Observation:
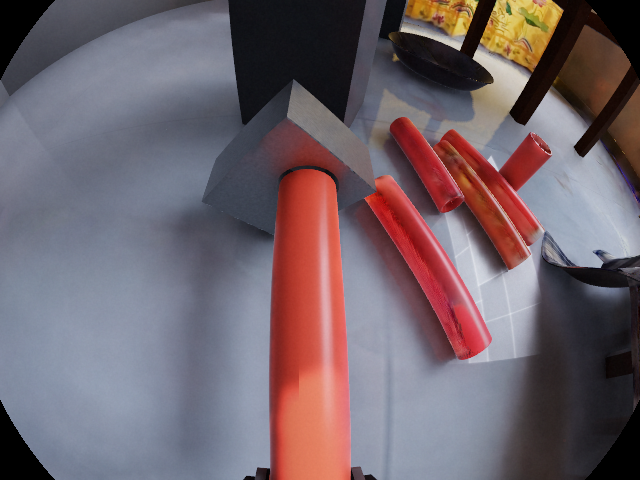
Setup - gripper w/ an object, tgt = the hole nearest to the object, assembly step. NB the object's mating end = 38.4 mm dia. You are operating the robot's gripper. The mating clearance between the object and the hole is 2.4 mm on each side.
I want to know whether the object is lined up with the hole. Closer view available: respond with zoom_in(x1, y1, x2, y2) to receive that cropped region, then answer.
zoom_in(210, 100, 500, 390)
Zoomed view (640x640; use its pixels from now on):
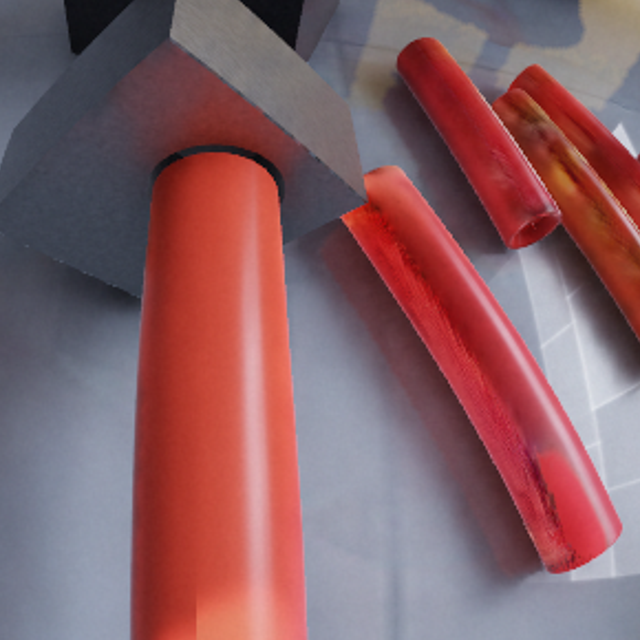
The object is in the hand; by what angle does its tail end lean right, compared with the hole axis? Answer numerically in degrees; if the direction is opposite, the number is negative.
0
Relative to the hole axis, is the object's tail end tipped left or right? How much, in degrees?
0 deg
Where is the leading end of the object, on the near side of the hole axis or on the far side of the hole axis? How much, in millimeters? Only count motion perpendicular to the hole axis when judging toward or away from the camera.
3 mm to the near side
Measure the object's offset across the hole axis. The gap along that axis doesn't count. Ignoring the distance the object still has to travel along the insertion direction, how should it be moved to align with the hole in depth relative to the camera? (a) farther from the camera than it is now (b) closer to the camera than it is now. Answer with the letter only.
a
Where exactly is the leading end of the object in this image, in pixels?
[215, 194]
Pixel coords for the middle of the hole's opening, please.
[216, 192]
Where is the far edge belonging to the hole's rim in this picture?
[214, 233]
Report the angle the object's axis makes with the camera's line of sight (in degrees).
49
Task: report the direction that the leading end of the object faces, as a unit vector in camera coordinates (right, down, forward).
[-0.01, -0.87, 0.49]
